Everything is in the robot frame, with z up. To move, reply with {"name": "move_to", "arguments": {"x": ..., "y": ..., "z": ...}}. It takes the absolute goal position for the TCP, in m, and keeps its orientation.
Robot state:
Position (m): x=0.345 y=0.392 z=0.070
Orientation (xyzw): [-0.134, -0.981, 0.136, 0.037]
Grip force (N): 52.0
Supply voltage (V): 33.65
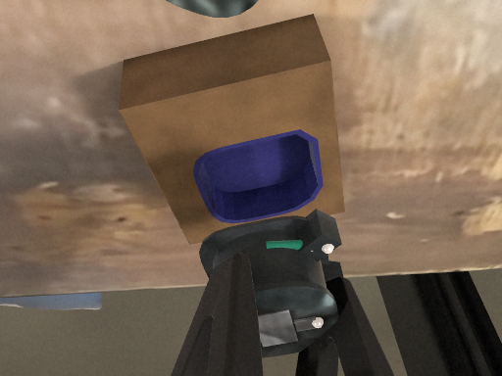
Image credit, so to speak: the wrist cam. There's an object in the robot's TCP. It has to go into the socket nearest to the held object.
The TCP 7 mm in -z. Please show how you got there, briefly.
Now at x=0.345 y=0.392 z=0.070
Move by x=0.000 y=0.000 z=-0.007
x: 0.345 + 0.000 = 0.345
y: 0.392 + 0.000 = 0.392
z: 0.070 - 0.007 = 0.063
Answer: {"name": "move_to", "arguments": {"x": 0.345, "y": 0.392, "z": 0.063}}
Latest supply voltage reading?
33.65 V
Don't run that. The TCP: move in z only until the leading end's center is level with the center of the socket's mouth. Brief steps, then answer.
Now at x=0.345 y=0.392 z=0.070
Move by x=0.000 y=0.000 z=-0.037
x: 0.345 + 0.000 = 0.345
y: 0.392 + 0.000 = 0.392
z: 0.070 - 0.037 = 0.033
Answer: {"name": "move_to", "arguments": {"x": 0.345, "y": 0.392, "z": 0.033}}
